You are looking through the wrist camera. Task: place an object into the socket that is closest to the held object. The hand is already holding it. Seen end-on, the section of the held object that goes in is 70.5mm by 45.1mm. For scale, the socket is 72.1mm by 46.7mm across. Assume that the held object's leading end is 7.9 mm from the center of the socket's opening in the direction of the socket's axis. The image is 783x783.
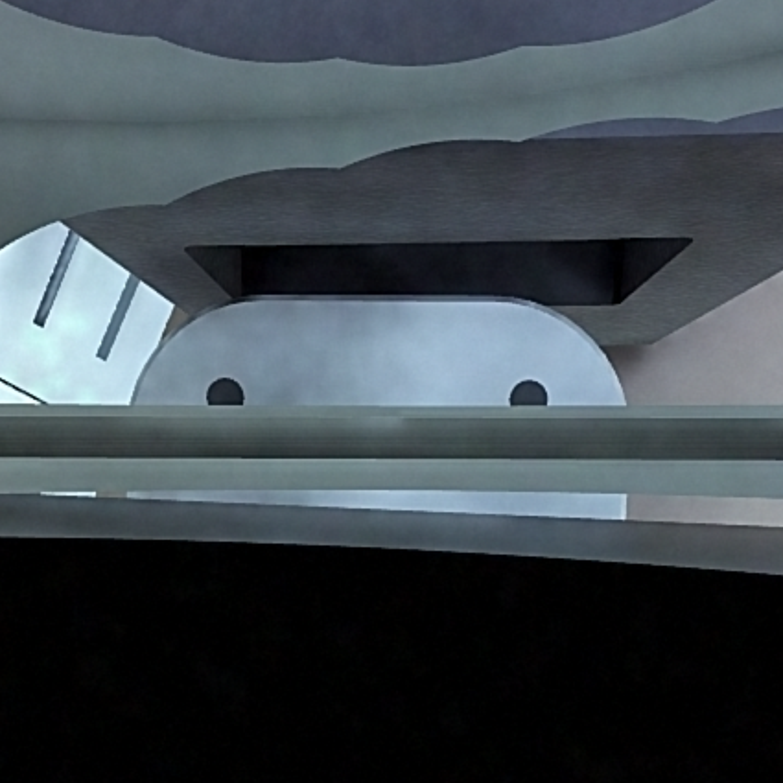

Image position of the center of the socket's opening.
(429,279)
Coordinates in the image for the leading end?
(377,331)
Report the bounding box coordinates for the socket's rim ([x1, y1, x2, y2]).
[179, 236, 699, 309]
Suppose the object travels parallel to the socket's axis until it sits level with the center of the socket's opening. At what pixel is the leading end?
(377,280)
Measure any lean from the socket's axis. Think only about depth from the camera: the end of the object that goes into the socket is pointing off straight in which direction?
Away from the camera
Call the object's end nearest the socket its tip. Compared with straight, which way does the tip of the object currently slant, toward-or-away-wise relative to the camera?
Away from the camera
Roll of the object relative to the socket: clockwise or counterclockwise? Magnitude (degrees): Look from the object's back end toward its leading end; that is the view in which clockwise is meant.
3° clockwise
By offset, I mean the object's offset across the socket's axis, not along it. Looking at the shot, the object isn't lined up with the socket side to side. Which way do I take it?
Right
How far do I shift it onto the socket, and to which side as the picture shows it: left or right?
9 mm to the right
